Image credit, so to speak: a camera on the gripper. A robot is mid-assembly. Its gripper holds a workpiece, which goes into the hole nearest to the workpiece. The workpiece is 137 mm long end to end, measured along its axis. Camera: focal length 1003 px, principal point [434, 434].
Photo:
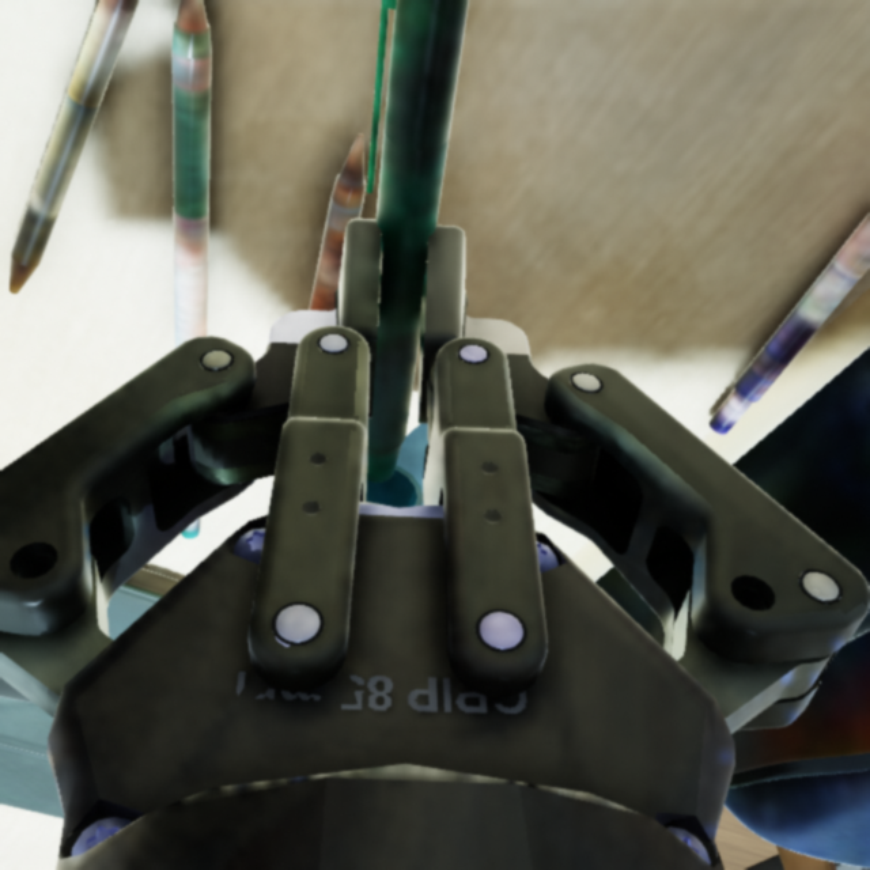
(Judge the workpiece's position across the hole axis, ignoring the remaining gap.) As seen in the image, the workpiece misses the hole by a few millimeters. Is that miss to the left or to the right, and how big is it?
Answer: To the left, 4 mm

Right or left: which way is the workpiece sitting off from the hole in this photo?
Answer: left

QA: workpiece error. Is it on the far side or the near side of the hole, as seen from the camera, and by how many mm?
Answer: Far side, 3 mm

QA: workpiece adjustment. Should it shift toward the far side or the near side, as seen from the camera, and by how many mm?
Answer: Near side, 3 mm

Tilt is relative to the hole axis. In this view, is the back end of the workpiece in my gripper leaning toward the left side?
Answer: Yes

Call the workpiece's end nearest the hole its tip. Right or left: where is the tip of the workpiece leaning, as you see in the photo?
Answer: right

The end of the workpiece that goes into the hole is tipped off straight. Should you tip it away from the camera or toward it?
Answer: toward
